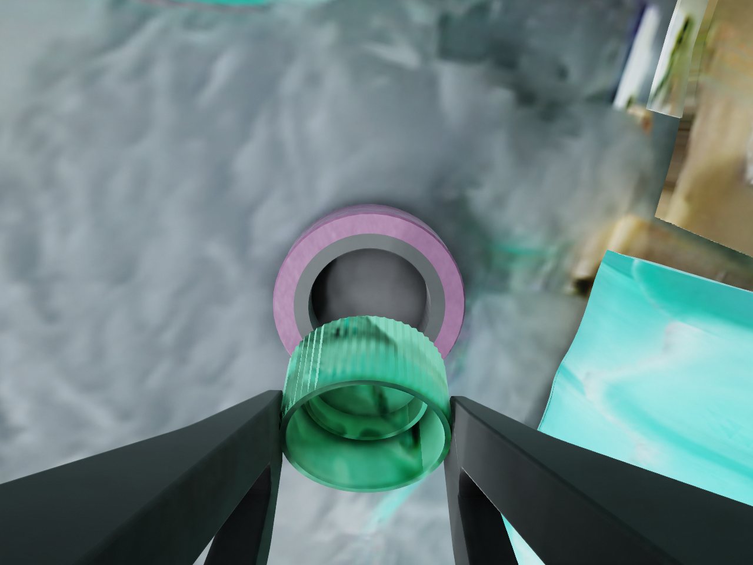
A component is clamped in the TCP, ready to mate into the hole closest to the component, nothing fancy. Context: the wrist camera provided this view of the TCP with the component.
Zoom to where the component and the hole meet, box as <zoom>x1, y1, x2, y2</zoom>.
<zoom>160, 130, 550, 520</zoom>
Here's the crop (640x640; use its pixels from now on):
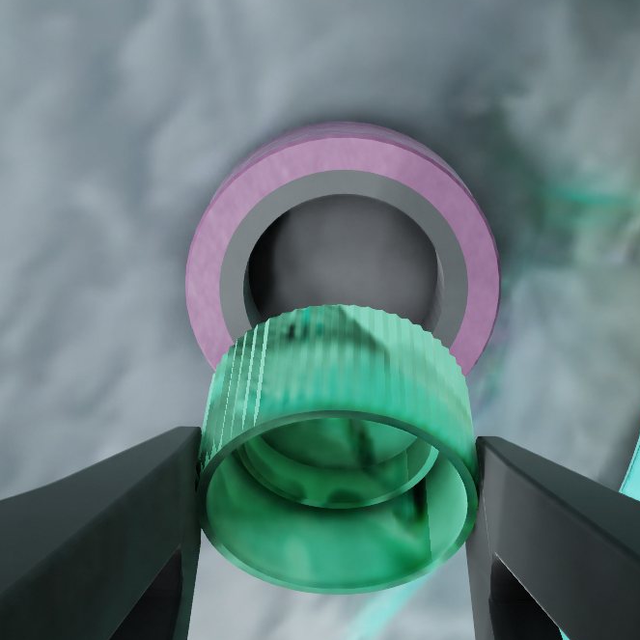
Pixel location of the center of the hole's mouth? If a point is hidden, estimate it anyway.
[344, 291]
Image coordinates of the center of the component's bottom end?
[339, 399]
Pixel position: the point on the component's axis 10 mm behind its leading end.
[337, 461]
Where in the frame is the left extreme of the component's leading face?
[211, 400]
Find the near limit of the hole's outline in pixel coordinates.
[341, 193]
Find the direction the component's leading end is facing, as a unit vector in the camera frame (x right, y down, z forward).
[0.00, -0.58, 0.82]
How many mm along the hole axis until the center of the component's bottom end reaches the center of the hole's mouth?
44 mm
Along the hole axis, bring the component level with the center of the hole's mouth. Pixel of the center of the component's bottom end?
[336, 284]
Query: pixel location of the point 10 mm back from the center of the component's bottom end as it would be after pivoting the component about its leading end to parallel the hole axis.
[339, 438]
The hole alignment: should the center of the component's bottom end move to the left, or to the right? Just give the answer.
right
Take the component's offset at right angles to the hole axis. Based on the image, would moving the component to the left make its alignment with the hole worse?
Yes
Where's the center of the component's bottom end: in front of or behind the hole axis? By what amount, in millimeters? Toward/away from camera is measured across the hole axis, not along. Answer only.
1 mm in front
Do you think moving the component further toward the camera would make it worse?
Yes
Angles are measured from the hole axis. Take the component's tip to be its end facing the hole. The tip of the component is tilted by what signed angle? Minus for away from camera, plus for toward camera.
+18.7°
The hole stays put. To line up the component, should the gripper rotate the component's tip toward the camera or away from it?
Rotate the tip 18.7° away from the camera.
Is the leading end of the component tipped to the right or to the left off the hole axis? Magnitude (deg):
1.8 degrees right
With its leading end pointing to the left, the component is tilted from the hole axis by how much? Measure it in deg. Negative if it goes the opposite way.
-1.8
